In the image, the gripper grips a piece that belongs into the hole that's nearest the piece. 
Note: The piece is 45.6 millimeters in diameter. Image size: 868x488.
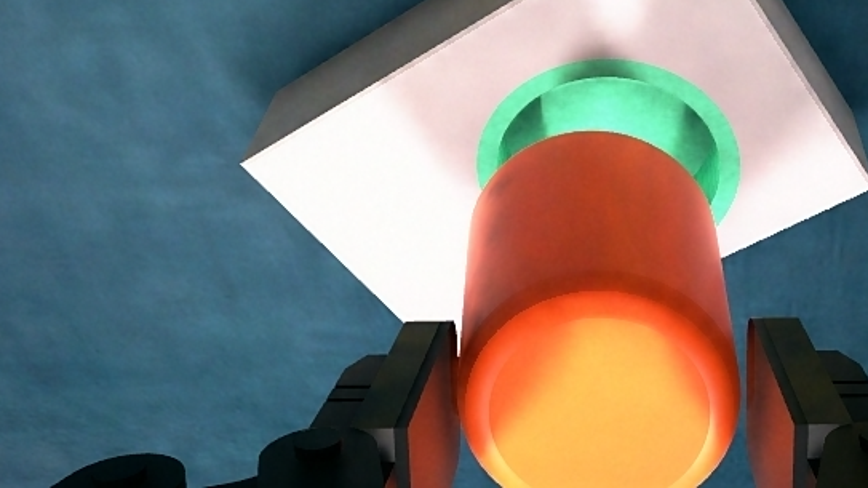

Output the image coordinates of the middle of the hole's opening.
(608, 172)

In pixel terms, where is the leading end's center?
(592, 246)

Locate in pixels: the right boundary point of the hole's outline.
(719, 176)

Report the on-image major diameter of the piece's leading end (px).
249

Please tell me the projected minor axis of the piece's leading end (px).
225

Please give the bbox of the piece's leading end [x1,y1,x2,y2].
[468, 129, 716, 355]

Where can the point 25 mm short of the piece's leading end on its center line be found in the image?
(591, 313)

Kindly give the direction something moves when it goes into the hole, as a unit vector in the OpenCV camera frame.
[0.03, -0.57, 0.82]

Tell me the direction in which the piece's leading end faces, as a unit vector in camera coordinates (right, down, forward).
[0.01, -0.34, 0.94]

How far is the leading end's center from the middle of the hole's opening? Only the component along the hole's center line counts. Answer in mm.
28 mm

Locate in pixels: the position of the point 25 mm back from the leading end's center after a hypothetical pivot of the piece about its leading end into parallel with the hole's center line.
(588, 345)

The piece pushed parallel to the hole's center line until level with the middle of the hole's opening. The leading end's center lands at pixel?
(596, 156)

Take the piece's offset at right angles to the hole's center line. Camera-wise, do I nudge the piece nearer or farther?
farther

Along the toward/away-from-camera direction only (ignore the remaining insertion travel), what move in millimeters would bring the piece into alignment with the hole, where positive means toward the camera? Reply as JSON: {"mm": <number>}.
{"mm": -4}

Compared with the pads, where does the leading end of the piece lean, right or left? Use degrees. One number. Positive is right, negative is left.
0

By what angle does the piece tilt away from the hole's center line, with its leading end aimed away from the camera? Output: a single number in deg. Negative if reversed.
15

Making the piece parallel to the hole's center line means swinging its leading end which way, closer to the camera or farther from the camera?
closer

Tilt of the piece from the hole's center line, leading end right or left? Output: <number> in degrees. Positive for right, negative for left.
-1

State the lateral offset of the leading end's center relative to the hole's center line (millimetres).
5

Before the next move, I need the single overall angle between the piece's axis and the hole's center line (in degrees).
15
